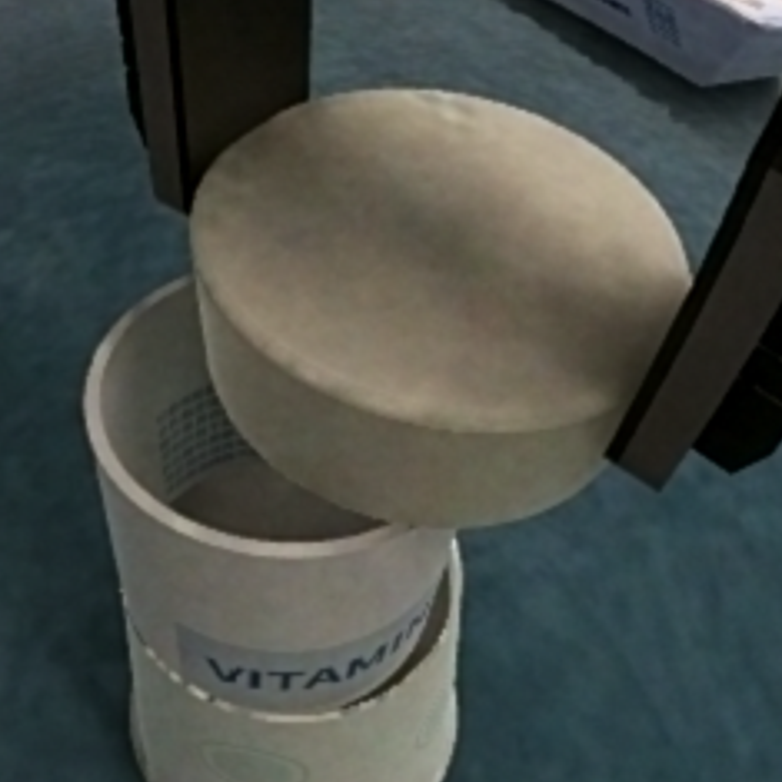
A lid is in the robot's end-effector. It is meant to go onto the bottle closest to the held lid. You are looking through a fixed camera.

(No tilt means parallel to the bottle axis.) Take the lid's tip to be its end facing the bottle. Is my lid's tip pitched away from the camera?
Yes.
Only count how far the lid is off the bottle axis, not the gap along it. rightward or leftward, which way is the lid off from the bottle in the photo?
rightward
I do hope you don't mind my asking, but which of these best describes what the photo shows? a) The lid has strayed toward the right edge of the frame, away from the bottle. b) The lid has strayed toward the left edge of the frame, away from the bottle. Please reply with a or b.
a
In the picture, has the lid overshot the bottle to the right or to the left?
It has overshot to the right.
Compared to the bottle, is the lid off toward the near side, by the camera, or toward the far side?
Toward the far side, 7.5 mm.
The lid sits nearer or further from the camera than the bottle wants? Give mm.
Further, 7.5 mm.
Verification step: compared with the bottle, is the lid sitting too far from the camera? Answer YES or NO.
YES
